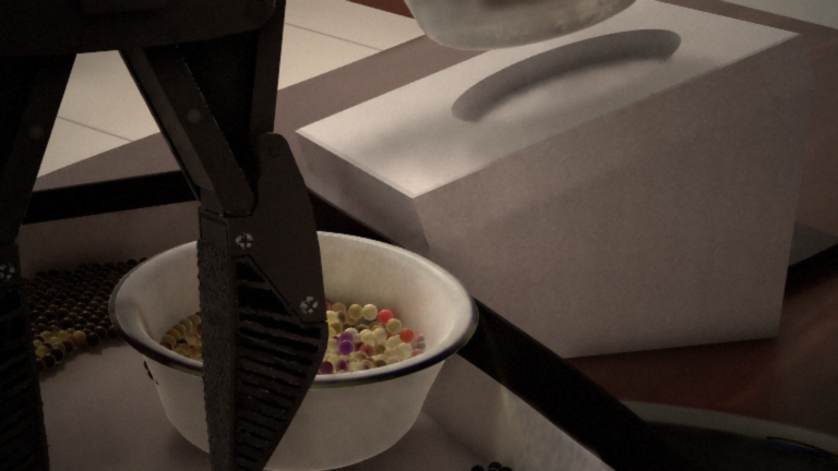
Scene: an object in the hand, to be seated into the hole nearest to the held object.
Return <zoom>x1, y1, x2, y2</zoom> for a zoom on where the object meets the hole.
<zoom>310, 0, 710, 400</zoom>
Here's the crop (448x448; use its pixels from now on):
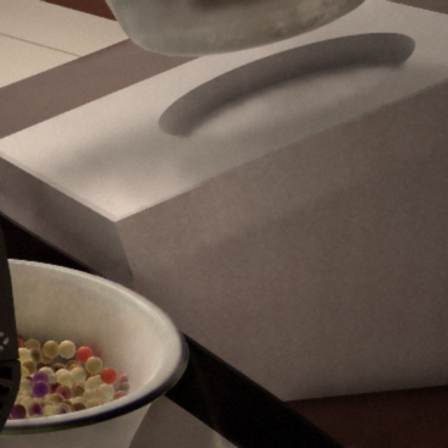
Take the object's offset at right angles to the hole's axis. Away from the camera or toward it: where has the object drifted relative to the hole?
Toward it
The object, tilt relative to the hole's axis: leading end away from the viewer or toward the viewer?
toward
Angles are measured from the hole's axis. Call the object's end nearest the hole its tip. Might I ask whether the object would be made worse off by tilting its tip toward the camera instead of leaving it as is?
Yes
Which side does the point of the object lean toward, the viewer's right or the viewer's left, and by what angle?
The viewer's left, 4°
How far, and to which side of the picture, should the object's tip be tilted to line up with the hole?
4° to the right
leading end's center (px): (262, 32)
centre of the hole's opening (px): (285, 82)
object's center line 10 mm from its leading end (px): (254, 2)
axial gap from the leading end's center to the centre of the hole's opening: 21.1 mm
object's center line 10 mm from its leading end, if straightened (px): (252, 3)
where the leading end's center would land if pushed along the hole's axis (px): (281, 93)
